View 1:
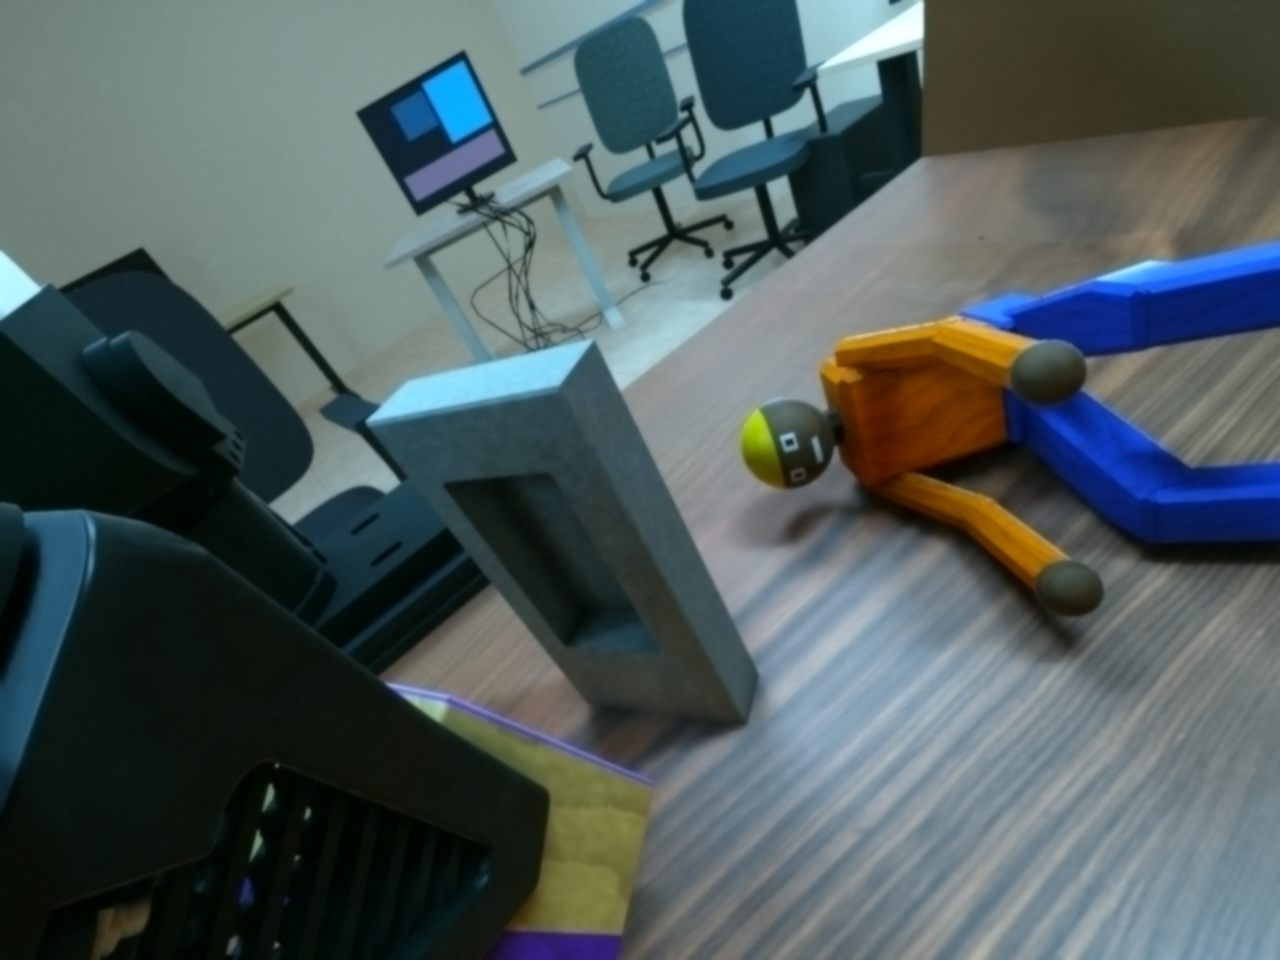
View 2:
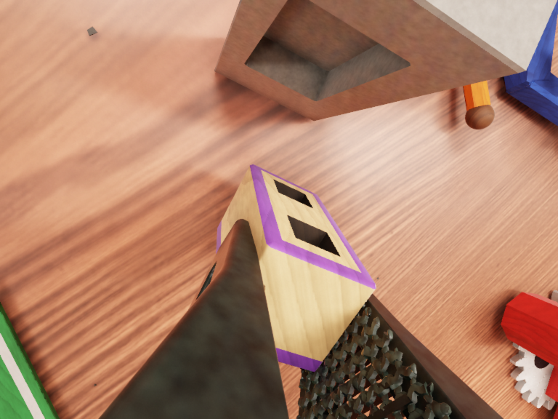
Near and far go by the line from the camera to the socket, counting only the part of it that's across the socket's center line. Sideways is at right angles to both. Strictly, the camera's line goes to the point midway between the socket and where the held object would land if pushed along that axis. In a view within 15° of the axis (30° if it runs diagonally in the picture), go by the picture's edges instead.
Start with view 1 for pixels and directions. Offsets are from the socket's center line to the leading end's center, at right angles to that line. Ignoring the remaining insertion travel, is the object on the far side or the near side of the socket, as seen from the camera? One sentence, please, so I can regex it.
It is on the near side.

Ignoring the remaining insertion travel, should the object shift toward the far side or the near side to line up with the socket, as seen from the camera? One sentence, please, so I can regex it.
It should shift toward the far side.

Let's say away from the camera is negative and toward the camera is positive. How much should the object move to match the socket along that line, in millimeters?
-14 mm

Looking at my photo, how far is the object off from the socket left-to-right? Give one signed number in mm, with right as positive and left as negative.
+7 mm

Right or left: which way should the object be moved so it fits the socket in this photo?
left

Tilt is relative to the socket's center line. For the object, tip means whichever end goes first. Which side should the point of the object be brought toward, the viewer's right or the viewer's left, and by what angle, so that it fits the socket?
The viewer's right, 9.4°

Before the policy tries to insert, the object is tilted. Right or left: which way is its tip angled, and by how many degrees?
Left, 9.4 degrees

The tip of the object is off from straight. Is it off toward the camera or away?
toward
